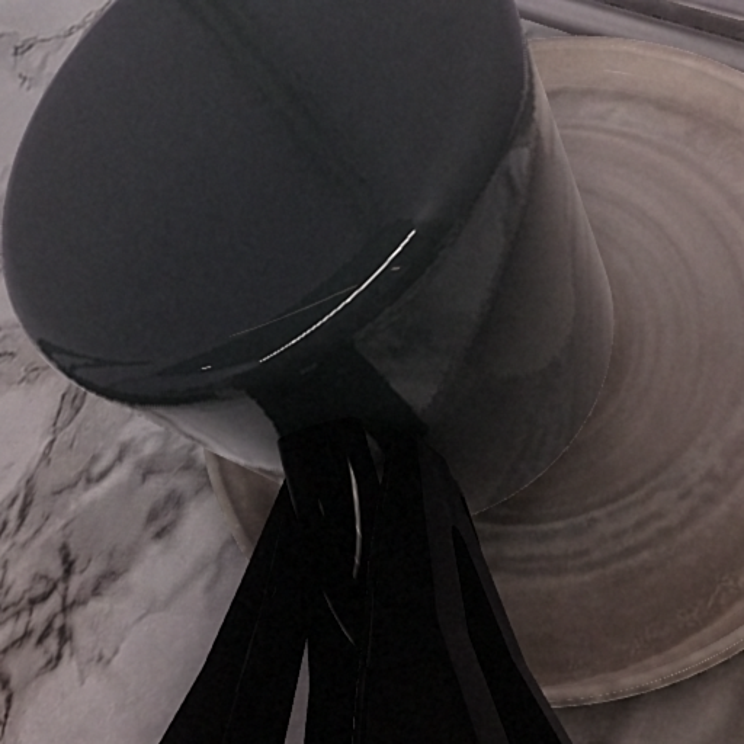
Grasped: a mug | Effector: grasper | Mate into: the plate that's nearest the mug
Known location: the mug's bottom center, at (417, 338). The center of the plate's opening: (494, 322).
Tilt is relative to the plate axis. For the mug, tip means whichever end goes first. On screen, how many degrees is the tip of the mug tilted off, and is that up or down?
2°, down

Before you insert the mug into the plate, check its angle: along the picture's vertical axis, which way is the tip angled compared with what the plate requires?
Down

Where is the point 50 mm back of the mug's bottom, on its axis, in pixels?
(329, 239)

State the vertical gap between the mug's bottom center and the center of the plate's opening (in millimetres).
11.2 mm

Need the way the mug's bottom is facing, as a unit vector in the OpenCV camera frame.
[0.40, 0.34, 0.85]

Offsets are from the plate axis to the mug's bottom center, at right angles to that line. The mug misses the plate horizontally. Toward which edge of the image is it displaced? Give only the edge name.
left

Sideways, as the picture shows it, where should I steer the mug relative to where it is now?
Further right

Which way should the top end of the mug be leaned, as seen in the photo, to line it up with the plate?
Right

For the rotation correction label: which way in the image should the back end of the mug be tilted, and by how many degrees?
Right, 3°

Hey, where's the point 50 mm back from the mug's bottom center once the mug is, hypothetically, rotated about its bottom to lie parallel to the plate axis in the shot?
(342, 246)

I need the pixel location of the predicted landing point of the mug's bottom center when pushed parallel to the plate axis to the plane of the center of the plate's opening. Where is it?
(429, 352)

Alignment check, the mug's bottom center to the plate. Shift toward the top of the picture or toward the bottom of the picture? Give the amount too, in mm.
up, 6.1 mm

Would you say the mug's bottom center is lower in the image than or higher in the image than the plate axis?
lower
